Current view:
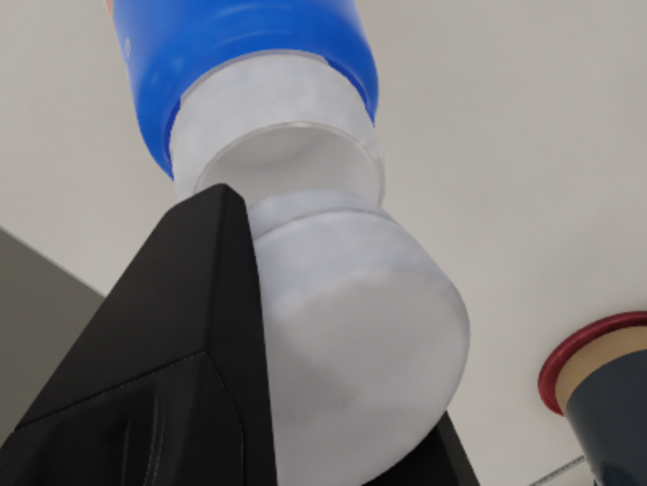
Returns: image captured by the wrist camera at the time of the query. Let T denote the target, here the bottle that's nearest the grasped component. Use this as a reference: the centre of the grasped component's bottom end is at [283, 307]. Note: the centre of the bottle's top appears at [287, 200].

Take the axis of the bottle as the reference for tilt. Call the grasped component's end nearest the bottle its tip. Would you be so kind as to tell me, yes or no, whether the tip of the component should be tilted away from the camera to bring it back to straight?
No
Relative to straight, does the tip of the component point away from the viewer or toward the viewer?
away
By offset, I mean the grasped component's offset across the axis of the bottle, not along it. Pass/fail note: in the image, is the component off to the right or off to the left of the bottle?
Off to the left
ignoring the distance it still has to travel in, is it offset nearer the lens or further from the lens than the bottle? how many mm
further from the lens, 2.5 mm
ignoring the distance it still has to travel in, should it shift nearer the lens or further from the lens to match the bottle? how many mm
nearer the lens, 2.5 mm
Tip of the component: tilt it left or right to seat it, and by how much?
Right by 16°
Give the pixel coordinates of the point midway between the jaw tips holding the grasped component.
[286, 271]
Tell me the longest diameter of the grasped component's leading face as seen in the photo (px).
282 px
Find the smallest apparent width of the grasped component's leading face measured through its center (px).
200 px
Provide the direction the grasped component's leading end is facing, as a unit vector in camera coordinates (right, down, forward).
[-0.44, -0.47, 0.76]
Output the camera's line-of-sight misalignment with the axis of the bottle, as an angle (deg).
41°
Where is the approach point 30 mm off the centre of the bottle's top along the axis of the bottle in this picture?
[326, 339]
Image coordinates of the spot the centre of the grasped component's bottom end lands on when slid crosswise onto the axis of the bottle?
[311, 288]
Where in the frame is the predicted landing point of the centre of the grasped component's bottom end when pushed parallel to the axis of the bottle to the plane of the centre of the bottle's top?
[262, 219]
